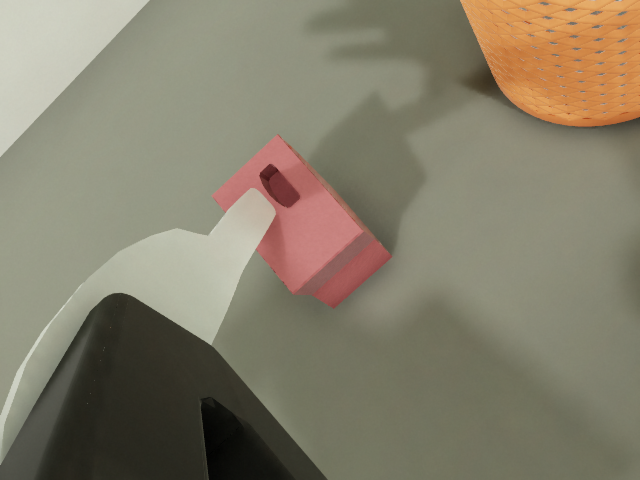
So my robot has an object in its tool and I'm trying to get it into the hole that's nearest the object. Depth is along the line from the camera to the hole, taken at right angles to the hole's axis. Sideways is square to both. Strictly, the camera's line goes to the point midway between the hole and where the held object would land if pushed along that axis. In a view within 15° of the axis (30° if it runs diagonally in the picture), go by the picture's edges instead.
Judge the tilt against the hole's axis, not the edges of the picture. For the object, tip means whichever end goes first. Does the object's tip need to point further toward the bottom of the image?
Yes

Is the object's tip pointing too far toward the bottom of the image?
No

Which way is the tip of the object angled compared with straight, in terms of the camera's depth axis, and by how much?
Away from the camera, 18.9°

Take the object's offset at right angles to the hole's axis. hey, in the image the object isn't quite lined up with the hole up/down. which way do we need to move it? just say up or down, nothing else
up

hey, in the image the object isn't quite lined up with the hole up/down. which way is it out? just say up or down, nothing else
down
